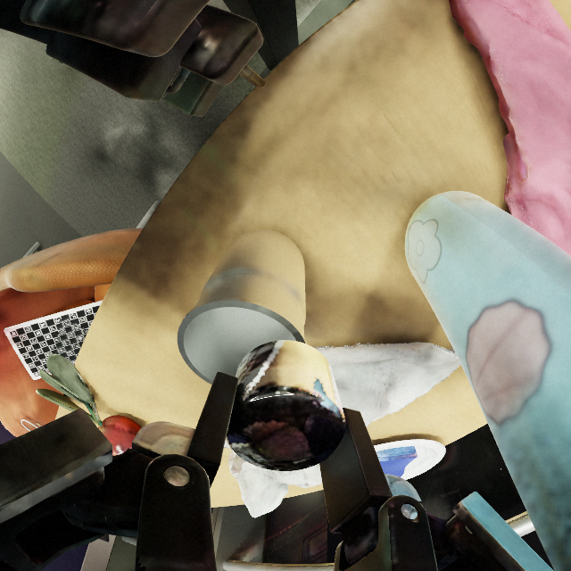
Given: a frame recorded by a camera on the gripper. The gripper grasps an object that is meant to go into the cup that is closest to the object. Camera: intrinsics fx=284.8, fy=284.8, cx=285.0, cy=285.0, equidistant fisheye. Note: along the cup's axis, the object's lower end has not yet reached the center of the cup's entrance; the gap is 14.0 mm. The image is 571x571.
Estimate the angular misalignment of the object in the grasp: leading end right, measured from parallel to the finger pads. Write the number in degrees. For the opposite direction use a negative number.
1
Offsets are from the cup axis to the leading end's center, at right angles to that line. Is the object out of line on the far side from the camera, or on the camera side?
On the camera side, 4 mm.
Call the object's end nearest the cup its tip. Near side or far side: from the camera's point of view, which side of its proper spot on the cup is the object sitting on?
Near side
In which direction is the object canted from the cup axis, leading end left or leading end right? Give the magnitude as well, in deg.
1 degree left
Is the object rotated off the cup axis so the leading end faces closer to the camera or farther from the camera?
farther
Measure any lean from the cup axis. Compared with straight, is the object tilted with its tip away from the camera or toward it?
It's tilted with its tip away from the camera.
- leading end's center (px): x=284, y=382
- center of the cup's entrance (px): x=240, y=354
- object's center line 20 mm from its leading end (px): x=284, y=416
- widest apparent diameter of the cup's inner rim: 119 px
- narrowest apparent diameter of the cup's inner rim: 81 px
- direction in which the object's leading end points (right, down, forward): [0.00, -0.27, 0.96]
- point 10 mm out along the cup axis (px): x=236, y=372
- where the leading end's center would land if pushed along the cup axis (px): x=287, y=356
